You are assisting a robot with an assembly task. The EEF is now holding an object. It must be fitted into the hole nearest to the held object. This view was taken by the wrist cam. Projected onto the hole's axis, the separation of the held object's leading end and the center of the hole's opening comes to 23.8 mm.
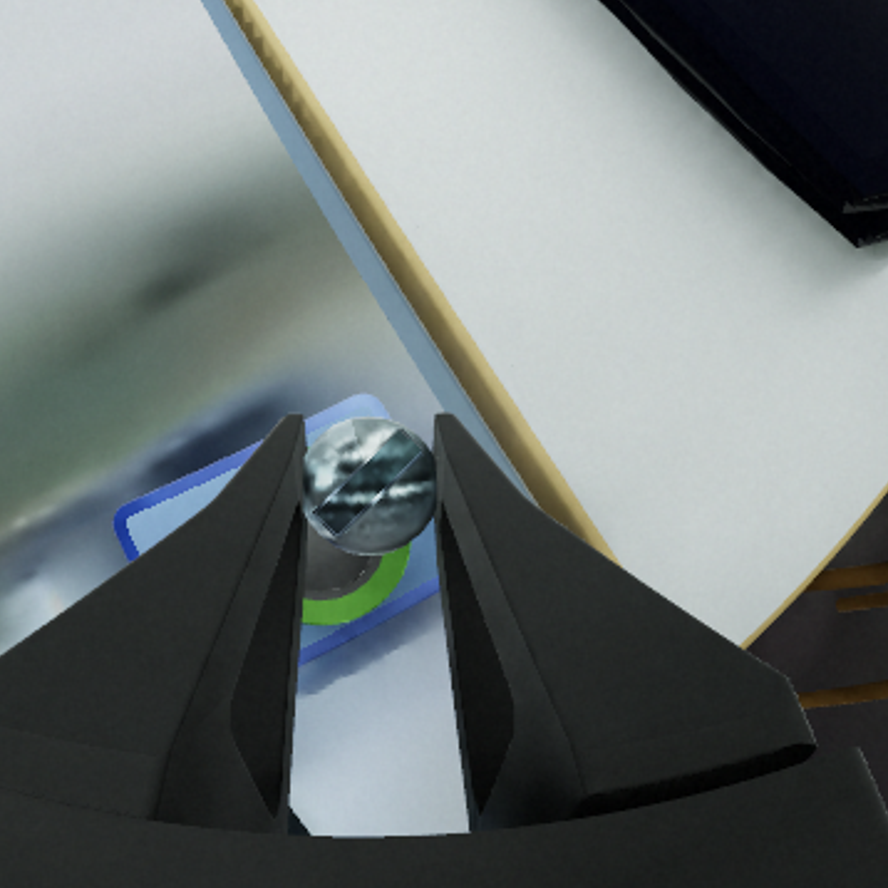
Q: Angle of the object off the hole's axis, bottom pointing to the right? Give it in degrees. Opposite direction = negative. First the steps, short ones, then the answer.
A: Bottom at [369, 490]
10 mm back along its center line: [369, 483]
If it were straight, that would be at [375, 483]
The difference has a component of 5.7 px to the left
At about 6.27 px/mm, that's 5.7 / 6.27 = 0.9 mm
Its top leans asin(0.9 / 10) = 5° that way, so its bottom points to the right
Answer: 5
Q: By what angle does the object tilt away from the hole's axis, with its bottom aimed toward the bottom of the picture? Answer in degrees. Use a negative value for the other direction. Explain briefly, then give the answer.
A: Bottom at [369, 490]
10 mm back along its center line: [369, 483]
If it were straight, that would be at [375, 483]
The difference has a component of 0.7 px toward the bottom of the picture
At about 6.08 px/mm, that's 0.7 / 6.08 = 0.1 mm
Its top leans asin(0.1 / 10) = 1° that way, so its bottom points toward the top of the picture
Answer: -1
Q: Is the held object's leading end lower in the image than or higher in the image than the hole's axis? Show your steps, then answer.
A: Bottom at [369, 490], hole at [318, 535]
Gap along the axis ≈ 23.8 mm
Pushed straight in, it lands at [359, 505]
Its miss has a component of 31.8 px toward the top of the picture
Scale that way ≈ 4.75 px/mm
Offset = 31.8 / 4.75 = 6.7 mm
Answer: Higher
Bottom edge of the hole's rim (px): [317, 592]
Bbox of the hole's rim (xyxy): [260, 479, 377, 592]
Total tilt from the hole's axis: 5°
